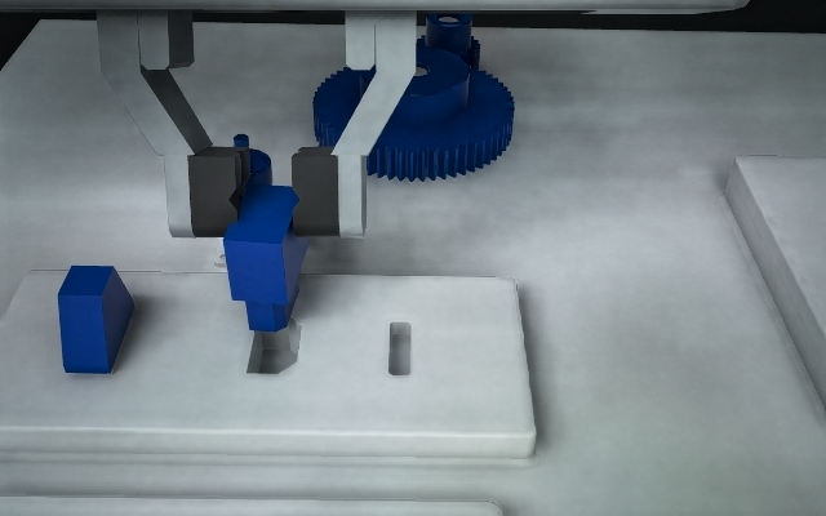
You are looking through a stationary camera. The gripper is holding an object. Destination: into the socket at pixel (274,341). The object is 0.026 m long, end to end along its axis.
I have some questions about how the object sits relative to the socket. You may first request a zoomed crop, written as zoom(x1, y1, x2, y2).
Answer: zoom(150, 180, 390, 420)
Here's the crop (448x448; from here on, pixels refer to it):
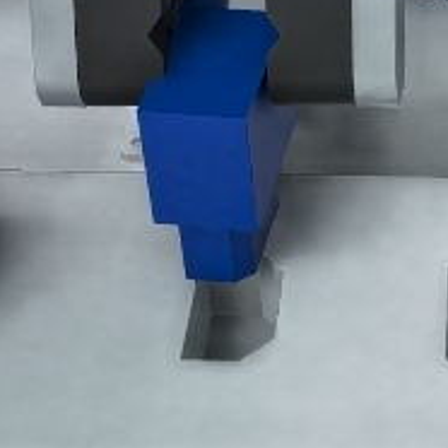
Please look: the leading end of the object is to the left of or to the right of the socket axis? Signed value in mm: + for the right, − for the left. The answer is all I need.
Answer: 1.1
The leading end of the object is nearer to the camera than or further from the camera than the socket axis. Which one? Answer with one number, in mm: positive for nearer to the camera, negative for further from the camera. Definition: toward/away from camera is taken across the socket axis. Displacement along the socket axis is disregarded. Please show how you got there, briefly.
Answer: Leading end at (235, 236), socket at (232, 301)
Gap along the axis ≈ 0.4 mm
Pushed straight in, it lands at (235, 239)
Its miss has a component of 61.2 px further from the camera
Scale that way ≈ 5.61 px/mm
Offset = 61.2 / 5.61 = 10.9 mm
=> -10.9
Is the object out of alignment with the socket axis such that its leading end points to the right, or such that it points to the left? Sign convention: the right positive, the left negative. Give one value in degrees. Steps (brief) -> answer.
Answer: Leading end at (235, 236)
20 mm back along its center line: (219, 103)
If it were straight, that would be at (222, 105)
The difference has a component of 2.3 px to the left
At about 8.83 px/mm, that's 2.3 / 8.83 = 0.3 mm
Its tail end leans asin(0.3 / 20) = 1° that way, so its leading end points to the right
=> 1
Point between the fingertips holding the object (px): (228, 107)
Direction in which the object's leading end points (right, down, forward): [0.00, 0.79, 0.61]
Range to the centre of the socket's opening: 20.3 cm
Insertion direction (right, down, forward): [-0.02, 0.79, 0.62]
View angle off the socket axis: 47 degrees
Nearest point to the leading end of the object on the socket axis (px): (232, 298)
